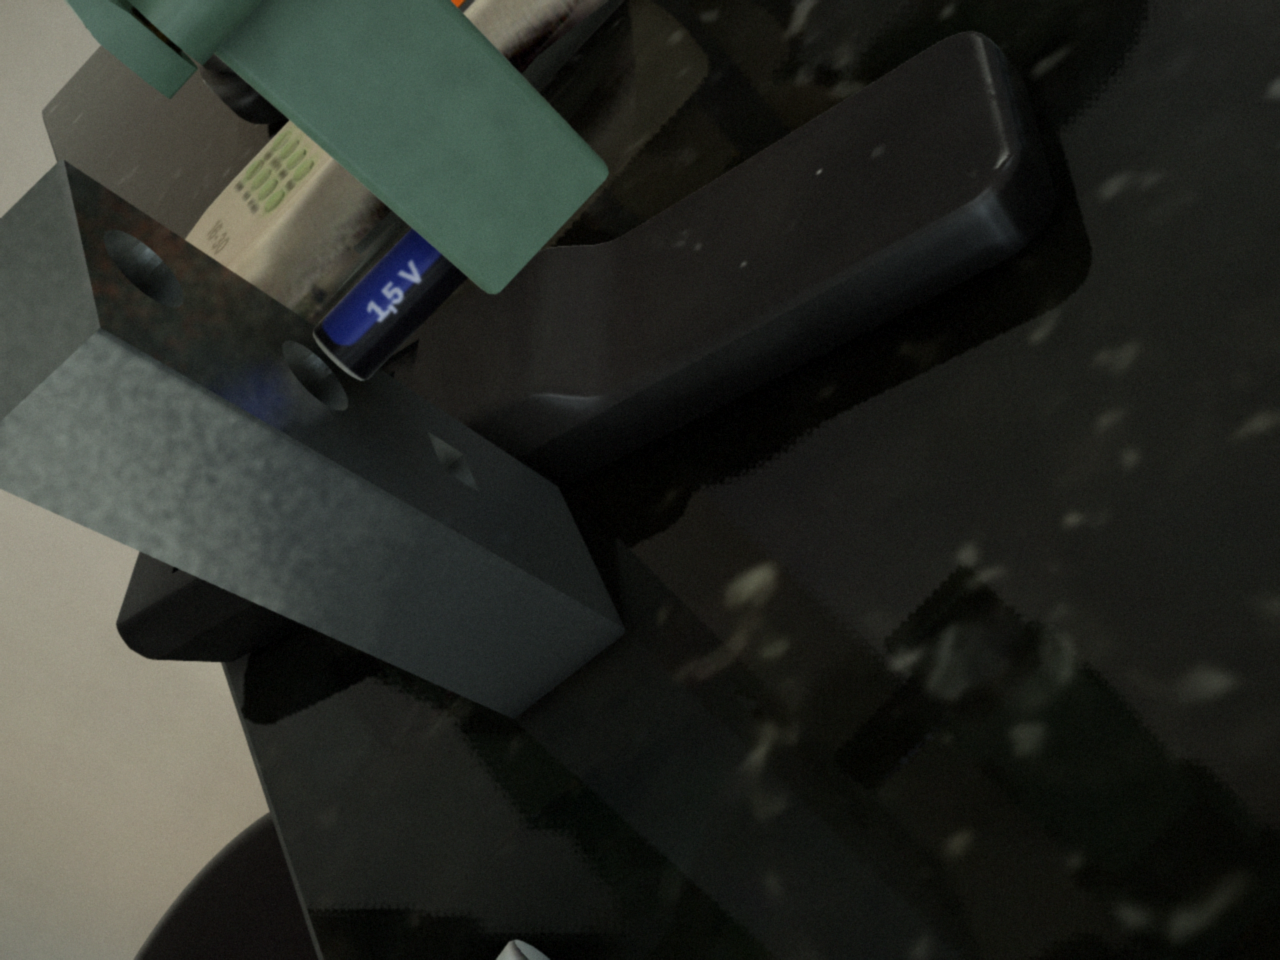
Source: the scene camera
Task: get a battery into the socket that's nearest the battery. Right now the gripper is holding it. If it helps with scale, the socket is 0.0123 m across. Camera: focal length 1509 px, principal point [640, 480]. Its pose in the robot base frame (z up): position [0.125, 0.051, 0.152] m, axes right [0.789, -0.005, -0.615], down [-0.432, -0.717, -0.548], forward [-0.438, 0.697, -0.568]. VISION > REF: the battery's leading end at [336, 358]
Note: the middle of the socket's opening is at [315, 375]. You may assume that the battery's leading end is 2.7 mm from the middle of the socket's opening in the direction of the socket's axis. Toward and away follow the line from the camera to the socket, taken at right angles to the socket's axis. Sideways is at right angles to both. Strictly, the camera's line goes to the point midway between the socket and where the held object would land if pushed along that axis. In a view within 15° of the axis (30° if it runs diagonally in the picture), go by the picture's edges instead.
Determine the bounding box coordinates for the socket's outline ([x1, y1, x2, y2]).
[282, 340, 348, 410]

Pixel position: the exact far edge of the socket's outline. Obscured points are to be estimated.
[327, 365]

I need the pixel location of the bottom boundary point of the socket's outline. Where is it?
[346, 408]

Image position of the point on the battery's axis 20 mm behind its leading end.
[435, 256]

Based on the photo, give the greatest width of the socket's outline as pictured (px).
91 px

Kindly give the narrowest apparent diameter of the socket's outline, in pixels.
31 px

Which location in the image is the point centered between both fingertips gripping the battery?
[497, 182]

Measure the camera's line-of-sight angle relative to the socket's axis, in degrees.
70 degrees

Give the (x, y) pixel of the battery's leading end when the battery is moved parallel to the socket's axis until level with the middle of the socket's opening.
[322, 370]

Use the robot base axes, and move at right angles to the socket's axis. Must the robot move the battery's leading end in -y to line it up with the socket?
yes

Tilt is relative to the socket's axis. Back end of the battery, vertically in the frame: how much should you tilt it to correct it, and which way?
4°, down

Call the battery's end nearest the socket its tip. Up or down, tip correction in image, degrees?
Up 4°

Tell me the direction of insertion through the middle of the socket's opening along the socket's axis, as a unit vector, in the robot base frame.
[-0.96, -0.27, 0.00]

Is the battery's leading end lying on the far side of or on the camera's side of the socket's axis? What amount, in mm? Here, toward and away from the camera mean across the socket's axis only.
far side, 3.4 mm

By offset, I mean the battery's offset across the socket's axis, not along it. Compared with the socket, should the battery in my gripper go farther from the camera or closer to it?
It should go closer to the camera.

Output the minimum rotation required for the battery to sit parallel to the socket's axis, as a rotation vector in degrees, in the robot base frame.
[0, -1, -12]

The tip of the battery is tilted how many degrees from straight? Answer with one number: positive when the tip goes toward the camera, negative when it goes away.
+11°

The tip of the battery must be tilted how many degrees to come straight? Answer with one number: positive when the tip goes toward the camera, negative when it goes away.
-11°

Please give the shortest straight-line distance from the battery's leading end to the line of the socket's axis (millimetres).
3.4 mm
